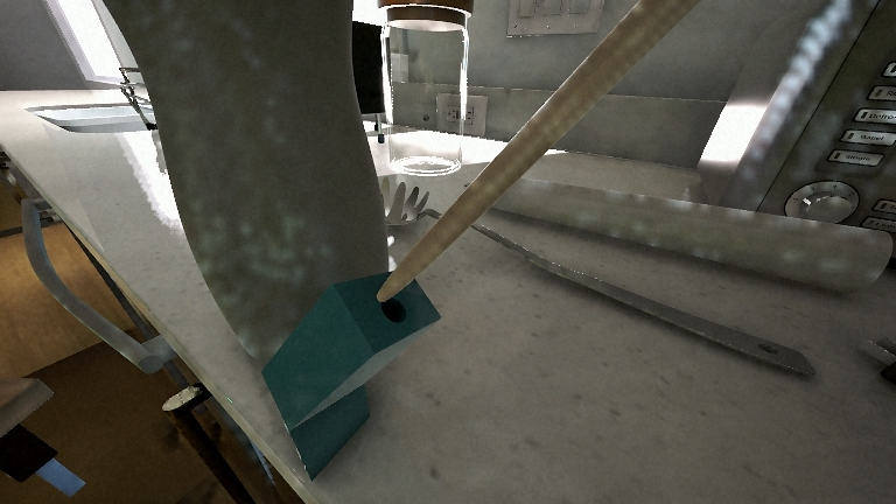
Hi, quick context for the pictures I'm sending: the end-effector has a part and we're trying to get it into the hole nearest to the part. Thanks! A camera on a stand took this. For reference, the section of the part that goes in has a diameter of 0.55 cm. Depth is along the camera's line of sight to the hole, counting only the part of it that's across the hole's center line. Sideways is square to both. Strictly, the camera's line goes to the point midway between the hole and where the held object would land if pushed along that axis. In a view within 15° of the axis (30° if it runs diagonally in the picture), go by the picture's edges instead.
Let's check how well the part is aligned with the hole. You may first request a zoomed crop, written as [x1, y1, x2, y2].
[280, 190, 470, 380]
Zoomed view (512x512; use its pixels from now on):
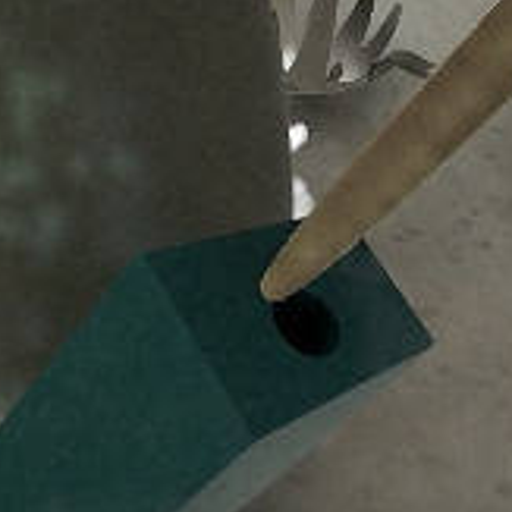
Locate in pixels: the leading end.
[269, 293]
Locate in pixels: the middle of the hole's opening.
[306, 322]
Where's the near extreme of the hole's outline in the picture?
[287, 342]
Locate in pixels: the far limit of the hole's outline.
[324, 303]
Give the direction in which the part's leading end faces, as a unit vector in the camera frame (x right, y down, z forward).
[-0.65, 0.63, 0.43]
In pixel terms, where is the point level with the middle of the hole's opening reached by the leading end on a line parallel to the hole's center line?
[226, 338]
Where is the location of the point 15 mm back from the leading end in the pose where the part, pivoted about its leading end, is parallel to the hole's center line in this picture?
[372, 186]
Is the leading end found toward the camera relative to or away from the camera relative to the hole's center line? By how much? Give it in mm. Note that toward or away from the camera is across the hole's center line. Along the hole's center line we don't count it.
9 mm toward
